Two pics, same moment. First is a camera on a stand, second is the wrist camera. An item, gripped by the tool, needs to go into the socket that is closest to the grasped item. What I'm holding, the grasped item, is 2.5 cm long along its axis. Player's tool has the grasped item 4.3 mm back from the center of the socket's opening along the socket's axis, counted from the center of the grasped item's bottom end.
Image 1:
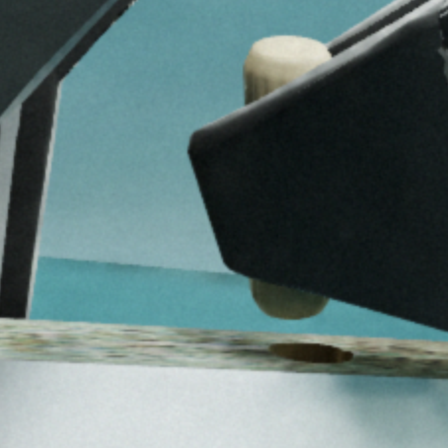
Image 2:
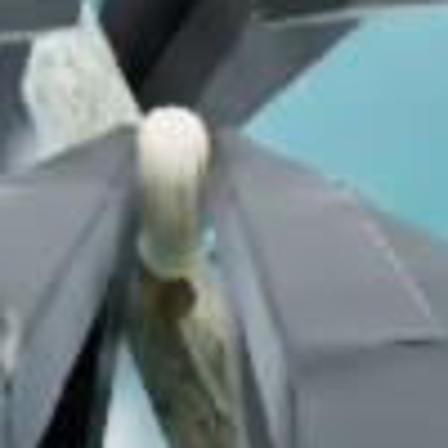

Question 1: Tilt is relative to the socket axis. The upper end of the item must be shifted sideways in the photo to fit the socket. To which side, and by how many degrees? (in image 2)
Right, 14°
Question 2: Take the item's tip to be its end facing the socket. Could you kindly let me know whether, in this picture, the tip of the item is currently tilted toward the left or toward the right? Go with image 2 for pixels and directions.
The tip is tilted toward the right.
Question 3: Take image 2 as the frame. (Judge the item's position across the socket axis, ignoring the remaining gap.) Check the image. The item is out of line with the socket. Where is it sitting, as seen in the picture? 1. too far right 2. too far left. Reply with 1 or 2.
2
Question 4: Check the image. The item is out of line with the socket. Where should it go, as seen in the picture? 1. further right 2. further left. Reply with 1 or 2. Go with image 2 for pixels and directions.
1
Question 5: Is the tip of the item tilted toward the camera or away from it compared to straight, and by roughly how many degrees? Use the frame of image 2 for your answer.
Away from the camera, 7°
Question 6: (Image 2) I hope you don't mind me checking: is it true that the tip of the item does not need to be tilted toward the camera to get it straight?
No
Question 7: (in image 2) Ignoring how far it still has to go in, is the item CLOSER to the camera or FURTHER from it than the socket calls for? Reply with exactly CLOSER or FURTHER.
FURTHER
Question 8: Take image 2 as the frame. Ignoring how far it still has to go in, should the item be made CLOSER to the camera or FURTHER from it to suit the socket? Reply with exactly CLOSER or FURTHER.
CLOSER
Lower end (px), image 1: (292,306)
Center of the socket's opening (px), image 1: (310,352)
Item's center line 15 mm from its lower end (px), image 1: (290,155)
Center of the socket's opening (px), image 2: (167,294)
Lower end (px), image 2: (173,260)
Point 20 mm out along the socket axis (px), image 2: (213,191)
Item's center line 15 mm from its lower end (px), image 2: (172,181)
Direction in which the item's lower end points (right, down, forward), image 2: [-0.02, 0.70, 0.71]
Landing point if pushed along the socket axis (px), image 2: (164,280)
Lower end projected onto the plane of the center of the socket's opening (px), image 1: (289,350)
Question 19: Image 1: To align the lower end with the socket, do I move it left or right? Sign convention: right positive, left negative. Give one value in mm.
2.0
